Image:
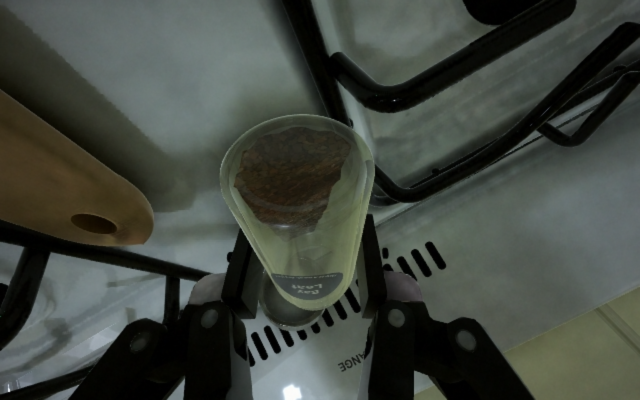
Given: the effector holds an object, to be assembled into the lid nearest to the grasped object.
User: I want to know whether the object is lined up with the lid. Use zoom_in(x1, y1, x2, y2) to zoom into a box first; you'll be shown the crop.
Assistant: zoom_in(170, 110, 430, 370)
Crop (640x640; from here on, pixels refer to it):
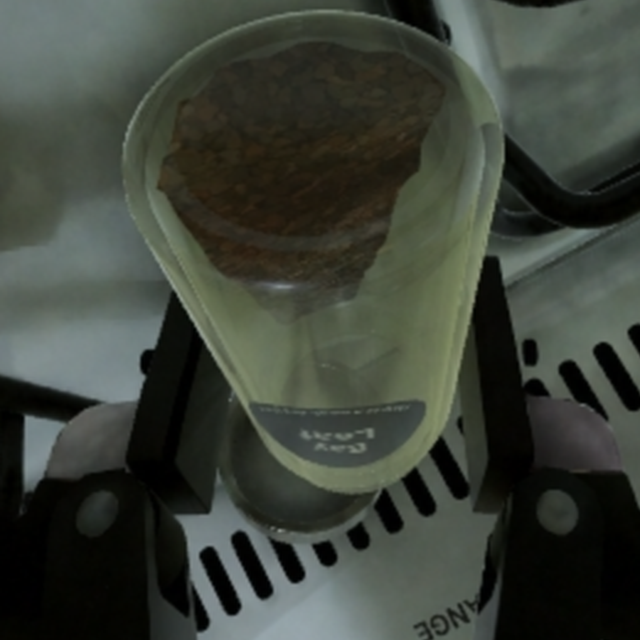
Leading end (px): (354, 405)
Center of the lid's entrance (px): (305, 437)
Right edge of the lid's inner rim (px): (383, 435)
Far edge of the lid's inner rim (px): (306, 363)
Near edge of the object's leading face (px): (357, 494)
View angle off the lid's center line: 18°
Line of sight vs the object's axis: 19°
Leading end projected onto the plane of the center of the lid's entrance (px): (352, 429)
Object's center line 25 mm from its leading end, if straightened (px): (358, 359)
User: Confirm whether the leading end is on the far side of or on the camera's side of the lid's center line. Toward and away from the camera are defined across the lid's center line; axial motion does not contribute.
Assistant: Far side
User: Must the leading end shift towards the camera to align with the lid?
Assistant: Yes
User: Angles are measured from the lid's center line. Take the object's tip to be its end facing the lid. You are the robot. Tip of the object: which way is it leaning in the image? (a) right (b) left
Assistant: a
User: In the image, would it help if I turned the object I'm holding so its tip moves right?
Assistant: No
